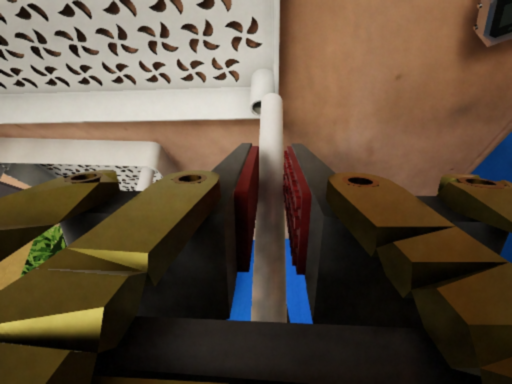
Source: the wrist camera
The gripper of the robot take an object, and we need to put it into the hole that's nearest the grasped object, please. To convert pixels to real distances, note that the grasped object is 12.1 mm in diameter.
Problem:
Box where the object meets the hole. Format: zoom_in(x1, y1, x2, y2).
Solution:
zoom_in(200, 60, 320, 180)
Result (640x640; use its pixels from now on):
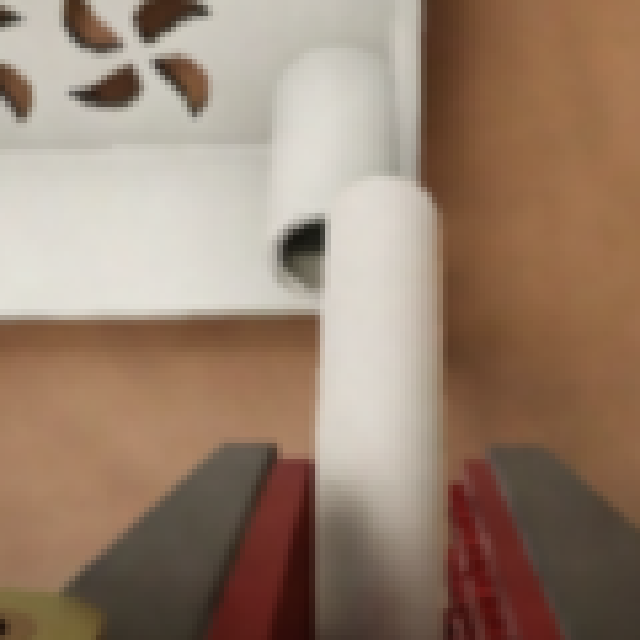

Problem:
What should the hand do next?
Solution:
Swing the object's back end 9° away from the viewer, pivoting on its leading end. Shift the object 5 mm to the left and 10 mm away from the viewer. Then slide it straight in.

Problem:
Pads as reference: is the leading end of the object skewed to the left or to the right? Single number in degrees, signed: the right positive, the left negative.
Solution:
0
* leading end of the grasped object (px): (382, 223)
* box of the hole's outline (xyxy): [281, 221, 387, 294]
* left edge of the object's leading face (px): (326, 222)
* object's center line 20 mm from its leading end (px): (381, 356)
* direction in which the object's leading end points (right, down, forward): [0.04, -0.85, 0.52]
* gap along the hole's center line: 4 mm
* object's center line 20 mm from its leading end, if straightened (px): (380, 377)
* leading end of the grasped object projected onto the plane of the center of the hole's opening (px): (383, 196)
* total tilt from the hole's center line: 9°
